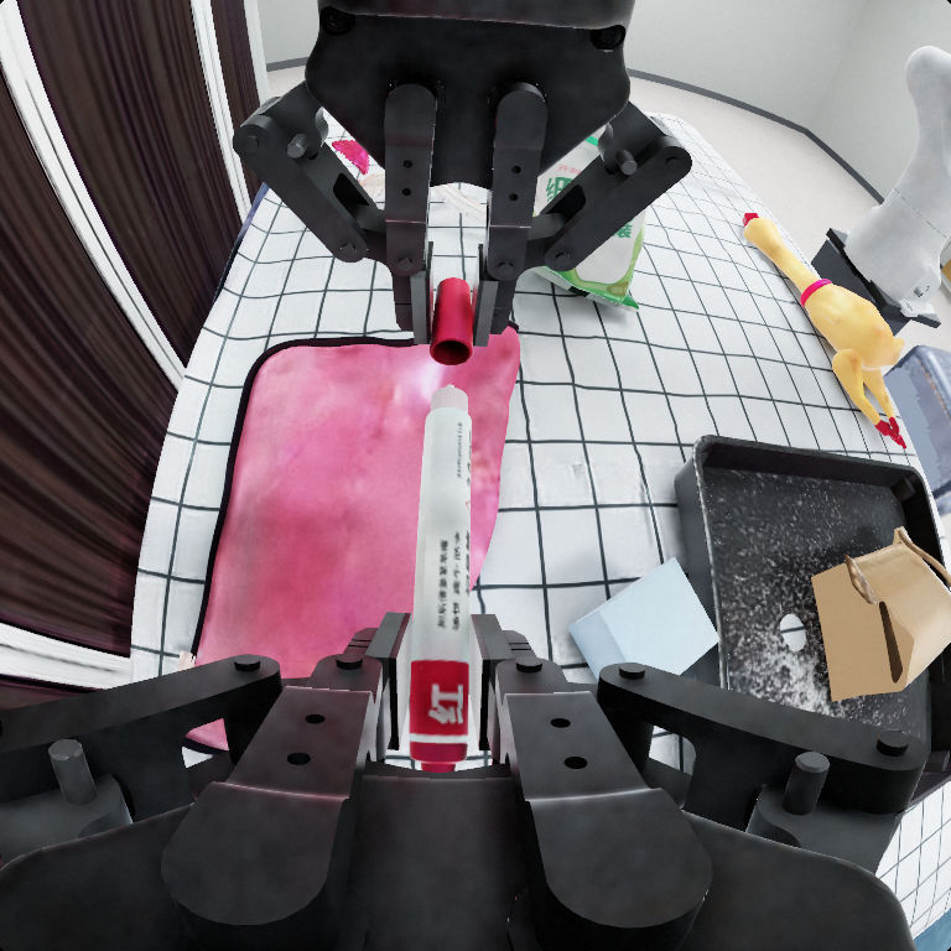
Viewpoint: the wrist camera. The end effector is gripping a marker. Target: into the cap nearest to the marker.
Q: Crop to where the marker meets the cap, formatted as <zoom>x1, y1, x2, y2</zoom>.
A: <zoom>290, 260, 540, 510</zoom>
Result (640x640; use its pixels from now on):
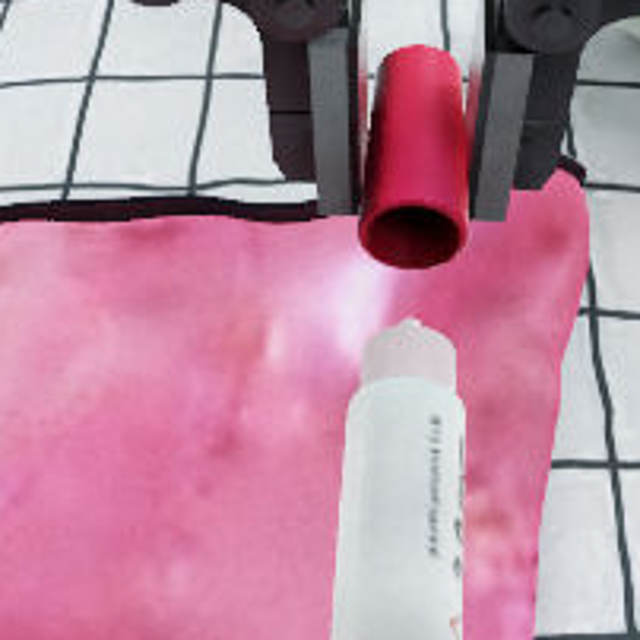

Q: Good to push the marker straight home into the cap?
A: Not yet. Swing the marker's back end 4 degrees to the far side, pivoting on its leading end. Shift the marker 0.0017 m to the far side. Then guide it straight in.
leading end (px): [410, 321]
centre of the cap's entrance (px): [413, 237]
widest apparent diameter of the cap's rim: 95 px
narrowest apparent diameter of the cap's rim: 61 px
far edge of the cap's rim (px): [412, 267]
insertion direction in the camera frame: [-0.01, -0.90, 0.43]
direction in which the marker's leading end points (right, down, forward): [0.00, -0.87, 0.50]
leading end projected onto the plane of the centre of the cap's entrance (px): [413, 229]
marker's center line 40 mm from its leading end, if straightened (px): [403, 590]
